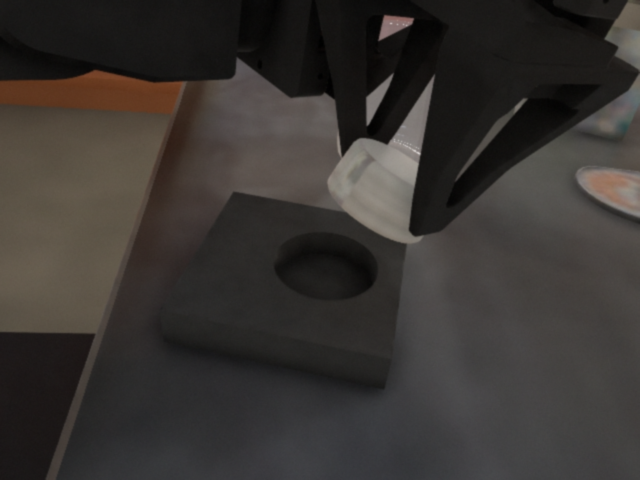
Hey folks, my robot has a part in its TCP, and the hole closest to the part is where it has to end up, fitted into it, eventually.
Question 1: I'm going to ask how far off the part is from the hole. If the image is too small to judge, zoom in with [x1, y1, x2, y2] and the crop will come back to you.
[170, 60, 510, 400]
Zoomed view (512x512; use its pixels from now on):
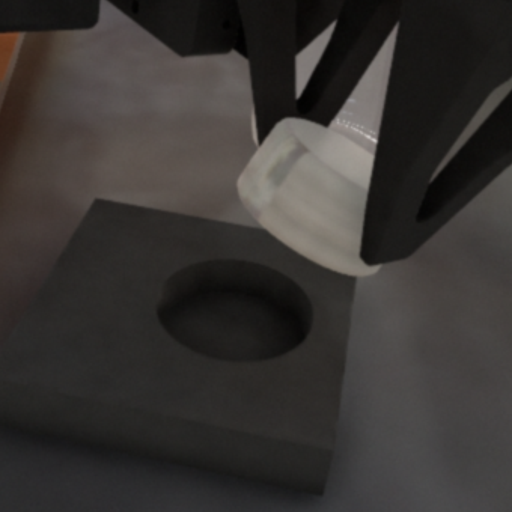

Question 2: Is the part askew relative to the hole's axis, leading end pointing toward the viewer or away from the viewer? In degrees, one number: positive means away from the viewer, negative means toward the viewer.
-12
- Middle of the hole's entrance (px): (234, 306)
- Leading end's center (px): (306, 226)
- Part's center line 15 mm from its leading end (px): (338, 177)
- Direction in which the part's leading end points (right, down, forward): [-0.49, 0.77, 0.41]
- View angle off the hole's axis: 51 degrees
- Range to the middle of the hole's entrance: 23.1 cm
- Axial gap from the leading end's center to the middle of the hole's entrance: 27.8 mm
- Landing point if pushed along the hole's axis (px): (291, 310)
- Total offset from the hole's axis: 15.5 mm
